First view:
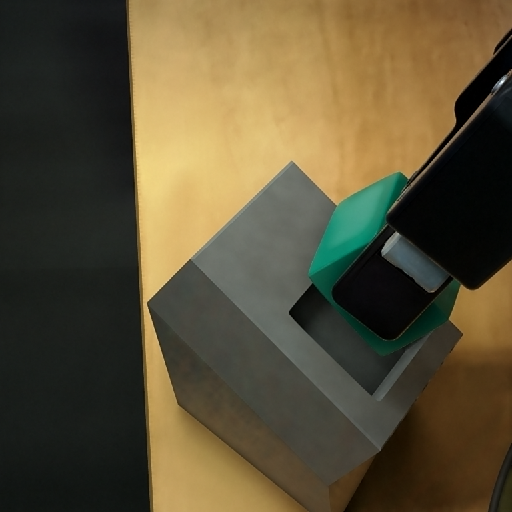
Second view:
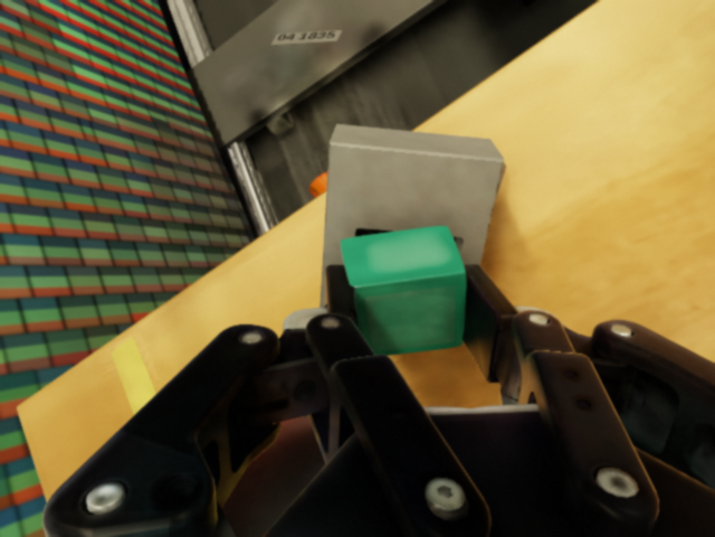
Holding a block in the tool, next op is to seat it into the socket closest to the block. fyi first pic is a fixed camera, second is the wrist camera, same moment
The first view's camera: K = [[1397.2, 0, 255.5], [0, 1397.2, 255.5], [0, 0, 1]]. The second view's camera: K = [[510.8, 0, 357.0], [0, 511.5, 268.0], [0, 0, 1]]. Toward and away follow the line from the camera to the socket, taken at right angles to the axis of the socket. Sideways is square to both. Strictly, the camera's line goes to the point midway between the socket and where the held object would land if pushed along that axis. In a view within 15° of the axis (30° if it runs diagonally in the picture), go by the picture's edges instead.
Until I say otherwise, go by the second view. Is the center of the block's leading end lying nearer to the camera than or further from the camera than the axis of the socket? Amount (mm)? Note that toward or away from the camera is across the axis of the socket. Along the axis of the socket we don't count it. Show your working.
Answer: The second view: leading end at (396, 269), socket at (403, 276)
The first view: leading end at (358, 279), socket at (362, 320)
Let g be the gap along the axis, d the offset away from the second view's camera, and s the offset to the right in the second view
s ≈ -2.5 mm
In the second view it looks -2.7 mm out along the axis: 0.49 g + 0.87 d + 0.01 s = -2.7
In the first view it looks 6.1 mm out along the axis: 0.72 g + 0.21 d + 0.66 s = 6.1
Solving: g = 14.0 mm, d = -10.9 mm
=> 10.9 mm nearer
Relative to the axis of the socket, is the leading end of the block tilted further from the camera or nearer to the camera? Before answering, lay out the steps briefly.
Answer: Leading end at (396, 269)
20 mm back along its center line: (404, 311)
If it were straight, that would be at (396, 300)
The difference has a component of 12.5 px further from the camera
At about 2.73 px/mm, that's 12.5 / 2.73 = 4.6 mm
Its back end leans asin(4.6 / 20) = 13° that way, so its leading end points nearer to the camera
=> Nearer
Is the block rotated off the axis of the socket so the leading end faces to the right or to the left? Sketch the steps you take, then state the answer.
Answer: Leading end at (396, 269)
20 mm back along its center line: (404, 311)
If it were straight, that would be at (396, 300)
The difference has a component of 7.1 px to the right
At about 3.24 px/mm, that's 7.1 / 3.24 = 2.2 mm
Its back end leans asin(2.2 / 20) = 6° that way, so its leading end points to the left
=> Left
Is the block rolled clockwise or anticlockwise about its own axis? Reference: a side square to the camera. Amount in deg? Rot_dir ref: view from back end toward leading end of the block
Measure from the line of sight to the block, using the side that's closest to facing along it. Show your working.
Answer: Across its leading end, its midline runs from (344, 275) to (447, 262)
Square to the camera, that would run from (345, 278) to (447, 259)
So it's rolled about 6° clockwise
=> 6° clockwise
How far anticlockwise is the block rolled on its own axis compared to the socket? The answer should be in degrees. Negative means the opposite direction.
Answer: 10
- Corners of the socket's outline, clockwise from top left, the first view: (348, 241), (434, 328), (378, 404), (285, 311)
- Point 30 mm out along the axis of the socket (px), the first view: (424, 271)
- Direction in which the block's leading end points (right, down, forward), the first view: [-0.71, 0.39, 0.58]
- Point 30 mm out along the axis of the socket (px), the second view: (405, 322)
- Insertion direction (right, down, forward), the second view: [0.05, -0.47, 0.88]
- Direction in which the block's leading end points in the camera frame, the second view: [-0.07, -0.66, 0.75]
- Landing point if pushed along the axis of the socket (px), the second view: (395, 251)
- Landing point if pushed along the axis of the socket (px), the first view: (331, 302)
